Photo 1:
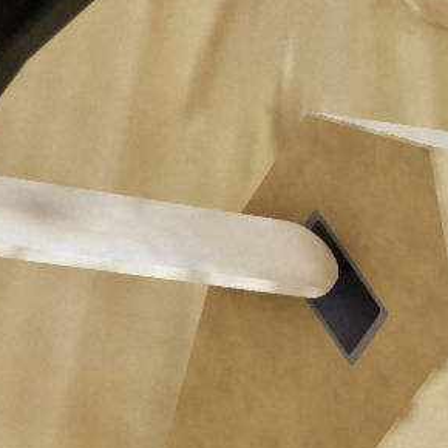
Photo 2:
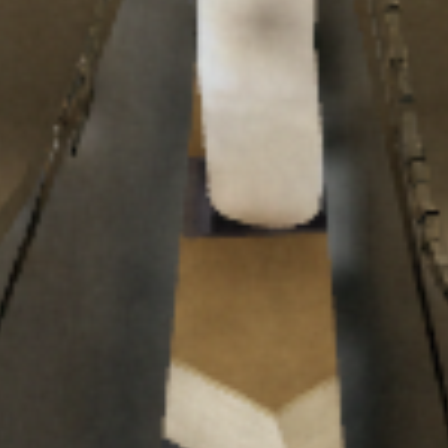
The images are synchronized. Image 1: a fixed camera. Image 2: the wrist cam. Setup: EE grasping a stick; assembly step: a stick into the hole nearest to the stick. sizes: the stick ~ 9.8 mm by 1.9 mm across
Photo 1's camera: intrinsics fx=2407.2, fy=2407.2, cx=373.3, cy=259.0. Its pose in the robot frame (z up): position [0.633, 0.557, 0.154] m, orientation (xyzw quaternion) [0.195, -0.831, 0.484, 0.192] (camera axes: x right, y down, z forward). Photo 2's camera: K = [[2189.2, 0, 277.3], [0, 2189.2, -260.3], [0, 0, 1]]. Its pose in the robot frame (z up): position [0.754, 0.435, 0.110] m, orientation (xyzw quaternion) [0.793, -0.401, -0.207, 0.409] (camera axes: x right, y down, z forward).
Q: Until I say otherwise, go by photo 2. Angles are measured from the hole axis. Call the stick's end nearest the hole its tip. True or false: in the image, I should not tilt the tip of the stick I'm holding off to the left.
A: True
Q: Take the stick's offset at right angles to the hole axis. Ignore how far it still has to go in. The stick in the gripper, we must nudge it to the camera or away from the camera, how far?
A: Away from the camera, 3.4 mm.
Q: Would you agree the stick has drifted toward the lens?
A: Yes
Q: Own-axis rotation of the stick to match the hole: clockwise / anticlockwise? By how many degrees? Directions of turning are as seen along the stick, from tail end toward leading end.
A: anticlockwise, 6°
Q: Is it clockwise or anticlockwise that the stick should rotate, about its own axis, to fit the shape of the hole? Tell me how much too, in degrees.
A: anticlockwise, 6°
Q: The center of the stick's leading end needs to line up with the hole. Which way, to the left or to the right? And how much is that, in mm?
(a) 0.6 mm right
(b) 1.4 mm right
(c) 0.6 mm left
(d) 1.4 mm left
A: b
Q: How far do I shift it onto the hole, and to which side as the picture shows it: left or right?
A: 1.4 mm to the right
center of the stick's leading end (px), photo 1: (331, 264)
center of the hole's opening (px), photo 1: (333, 286)
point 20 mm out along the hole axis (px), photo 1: (196, 276)
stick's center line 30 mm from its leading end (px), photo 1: (101, 230)
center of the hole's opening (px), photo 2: (274, 193)
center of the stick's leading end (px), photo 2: (266, 217)
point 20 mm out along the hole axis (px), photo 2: (247, 98)
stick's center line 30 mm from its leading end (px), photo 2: (259, 58)
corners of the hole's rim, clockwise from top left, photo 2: (195, 161), (354, 154), (355, 226), (193, 233)
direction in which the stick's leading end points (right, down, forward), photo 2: [0.01, 0.60, 0.80]
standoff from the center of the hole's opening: 3.0 mm
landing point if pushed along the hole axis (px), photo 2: (269, 231)
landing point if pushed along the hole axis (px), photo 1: (351, 265)
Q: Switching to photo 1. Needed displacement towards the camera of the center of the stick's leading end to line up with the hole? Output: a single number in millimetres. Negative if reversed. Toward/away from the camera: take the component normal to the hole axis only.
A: -2.7
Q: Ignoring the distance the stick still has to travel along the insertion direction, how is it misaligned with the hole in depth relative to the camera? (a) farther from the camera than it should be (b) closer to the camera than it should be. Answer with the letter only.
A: b
